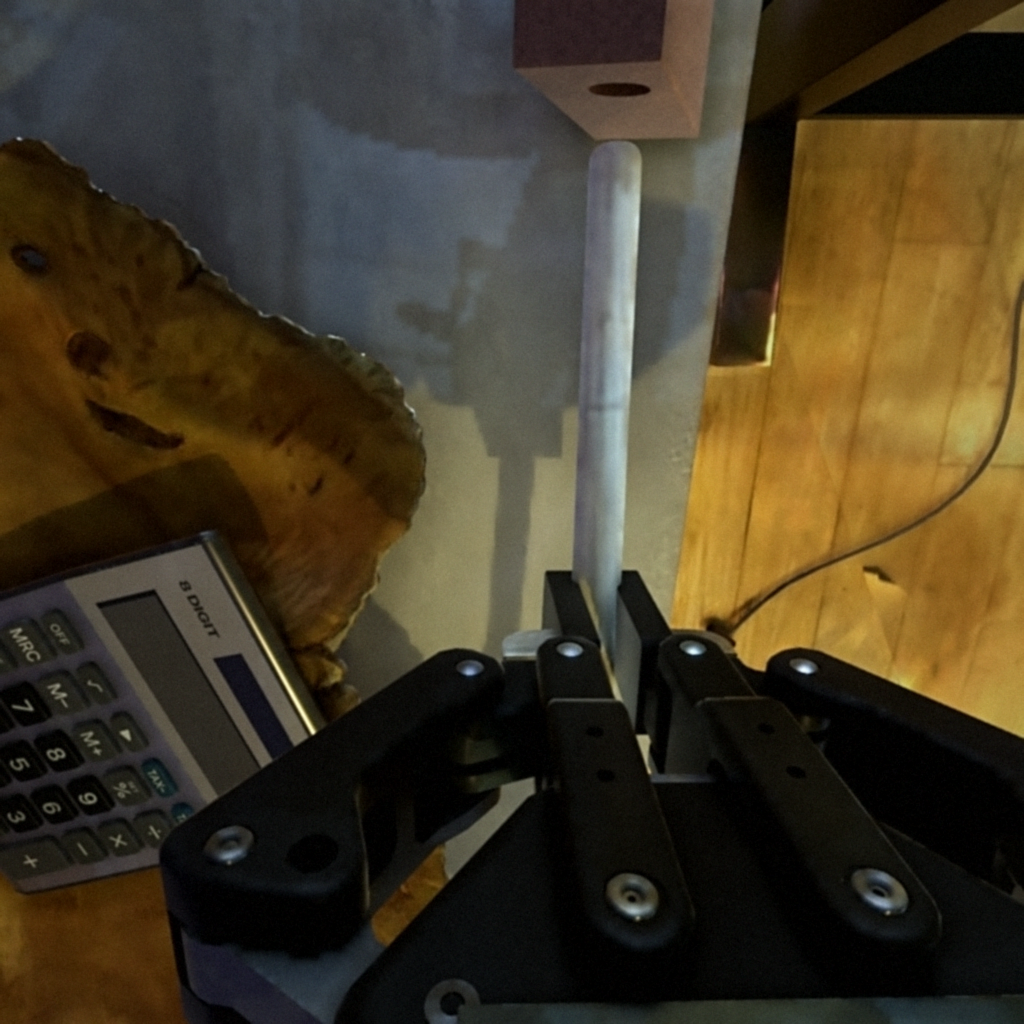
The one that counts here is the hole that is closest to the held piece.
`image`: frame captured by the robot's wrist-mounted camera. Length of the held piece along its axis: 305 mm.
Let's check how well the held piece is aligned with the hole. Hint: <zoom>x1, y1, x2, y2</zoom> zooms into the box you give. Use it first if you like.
<zoom>440, 0, 770, 330</zoom>
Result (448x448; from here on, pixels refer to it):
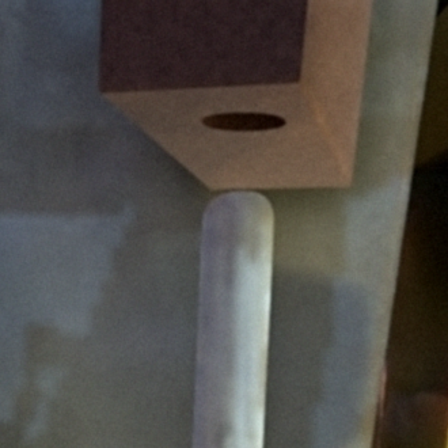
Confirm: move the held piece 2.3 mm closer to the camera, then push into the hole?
Not yet. That move goes the wrong way. Tilt the held piece's back end 2.6° left and 9.2° farther from the camera, pivoting on its leading end. Shift the held piece 2.3 mm farther from the camera. Then push it straight in.
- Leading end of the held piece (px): [239, 194]
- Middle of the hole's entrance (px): [243, 122]
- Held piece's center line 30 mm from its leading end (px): [231, 392]
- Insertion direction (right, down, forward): [0.05, -0.95, -0.31]
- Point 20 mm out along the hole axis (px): [231, 261]
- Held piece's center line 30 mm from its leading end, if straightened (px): [222, 394]
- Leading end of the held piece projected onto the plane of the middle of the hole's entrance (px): [245, 118]
